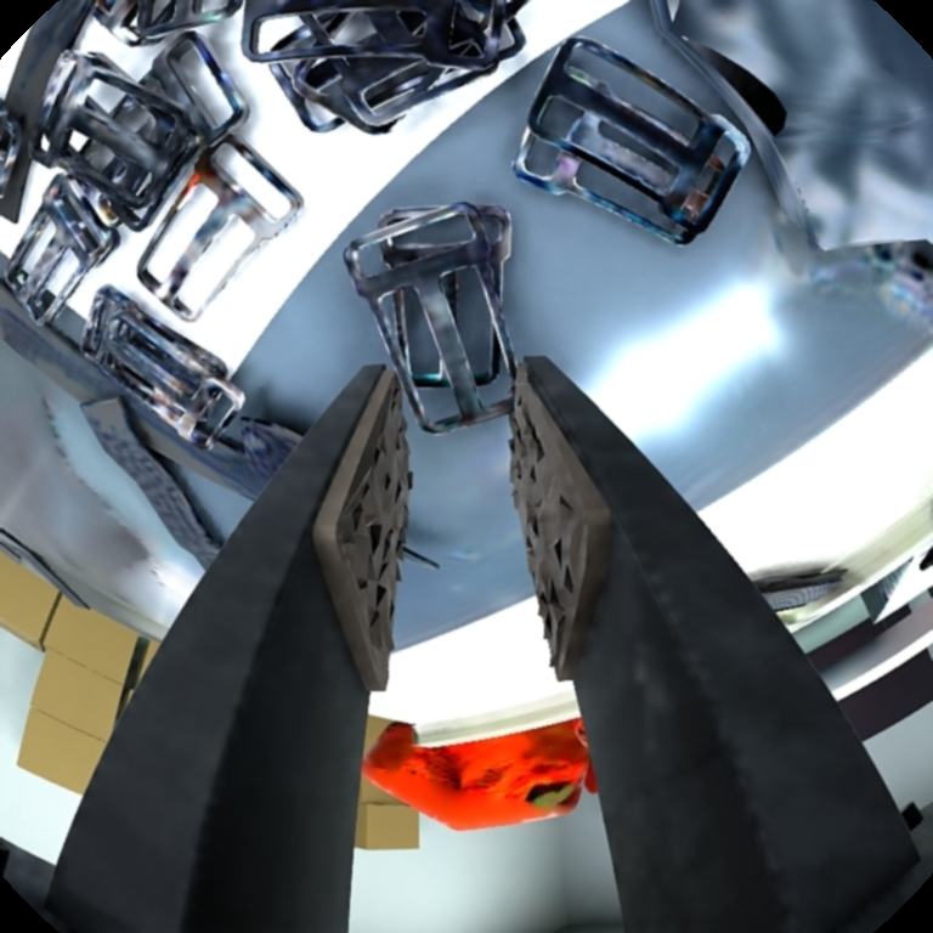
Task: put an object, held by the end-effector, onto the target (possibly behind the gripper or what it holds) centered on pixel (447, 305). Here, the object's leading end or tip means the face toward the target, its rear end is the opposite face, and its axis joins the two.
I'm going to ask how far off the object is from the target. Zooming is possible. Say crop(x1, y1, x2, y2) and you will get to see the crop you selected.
crop(250, 60, 670, 480)
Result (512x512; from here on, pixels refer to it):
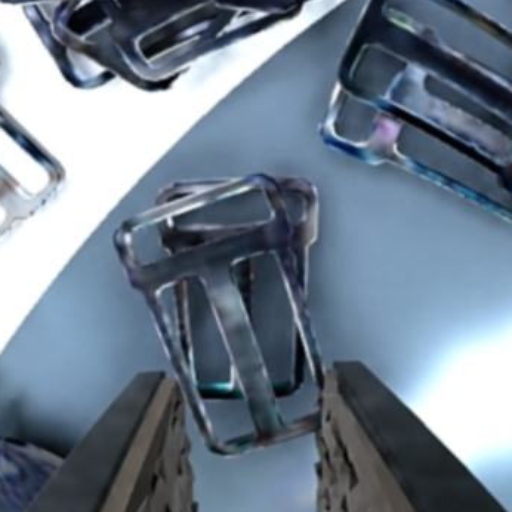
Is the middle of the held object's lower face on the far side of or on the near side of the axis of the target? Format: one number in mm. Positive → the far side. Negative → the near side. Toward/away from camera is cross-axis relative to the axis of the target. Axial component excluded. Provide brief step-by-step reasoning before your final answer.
Leading end at x=234, y=321, target at x=240, y=300
Gap along the axis ≈ 7.2 mm
Pushed straight on, it lands at x=235, y=301
Its miss has a component of 1.0 px to the far side
Scale that way ≈ 6.22 px/mm
Offset = 1.0 / 6.22 = 0.2 mm
=> 0.2
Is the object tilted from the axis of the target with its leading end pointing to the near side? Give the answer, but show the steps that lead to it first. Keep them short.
Leading end at x=234, y=321
10 mm back along its center line: x=233, y=337
If it were straight, that would be at x=233, y=357
The difference has a component of 19.4 px to the near side
At about 7.52 px/mm, that's 19.4 / 7.52 = 2.6 mm
Its rear end leans asin(2.6 / 10) = 15° that way, so its leading end points to the far side
=> no
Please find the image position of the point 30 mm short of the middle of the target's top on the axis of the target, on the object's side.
x=239, y=420
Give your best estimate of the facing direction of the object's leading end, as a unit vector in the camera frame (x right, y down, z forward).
[-0.04, -0.49, 0.87]
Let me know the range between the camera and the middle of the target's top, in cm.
7.7 cm
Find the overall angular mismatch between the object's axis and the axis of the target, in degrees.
15 degrees
